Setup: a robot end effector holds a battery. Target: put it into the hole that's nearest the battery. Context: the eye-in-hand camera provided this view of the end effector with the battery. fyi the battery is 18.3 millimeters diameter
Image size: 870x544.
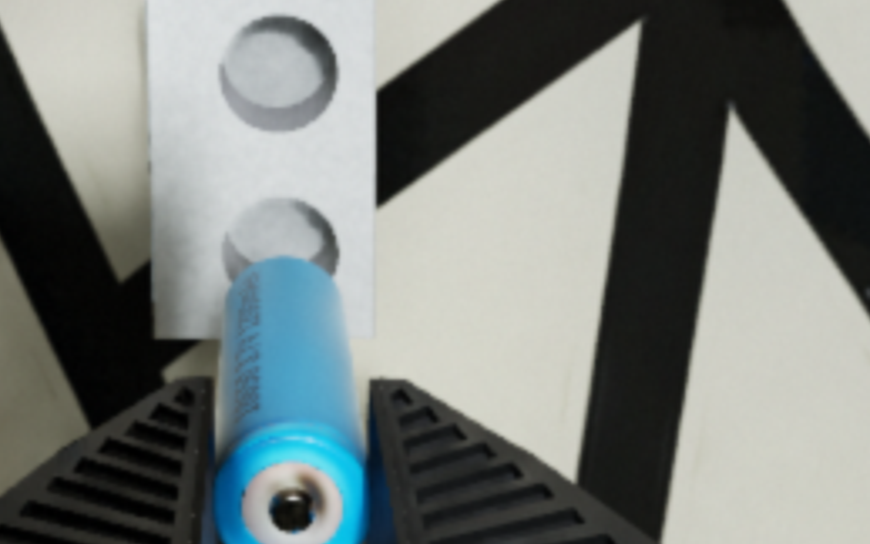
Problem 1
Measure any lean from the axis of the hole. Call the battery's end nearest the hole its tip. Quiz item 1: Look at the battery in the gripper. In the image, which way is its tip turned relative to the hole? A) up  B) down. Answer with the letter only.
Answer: A
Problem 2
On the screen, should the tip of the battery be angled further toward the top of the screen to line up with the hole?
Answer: No
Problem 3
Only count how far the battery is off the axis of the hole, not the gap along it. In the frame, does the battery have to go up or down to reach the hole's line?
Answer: It has to go up in the frame.
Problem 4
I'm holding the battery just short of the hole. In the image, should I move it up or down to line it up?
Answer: up
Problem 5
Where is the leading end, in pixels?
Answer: (283, 312)
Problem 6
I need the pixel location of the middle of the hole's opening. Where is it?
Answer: (280, 253)
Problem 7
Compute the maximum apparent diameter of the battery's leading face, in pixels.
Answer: 122
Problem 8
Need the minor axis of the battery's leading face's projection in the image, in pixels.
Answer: 114
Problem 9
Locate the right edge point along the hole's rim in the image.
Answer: (338, 255)
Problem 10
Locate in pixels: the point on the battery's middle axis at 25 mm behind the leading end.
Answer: (286, 372)
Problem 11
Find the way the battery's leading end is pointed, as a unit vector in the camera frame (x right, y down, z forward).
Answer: [0.09, -0.27, 0.96]
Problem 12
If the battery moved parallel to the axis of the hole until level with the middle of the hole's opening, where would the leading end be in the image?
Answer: (281, 270)
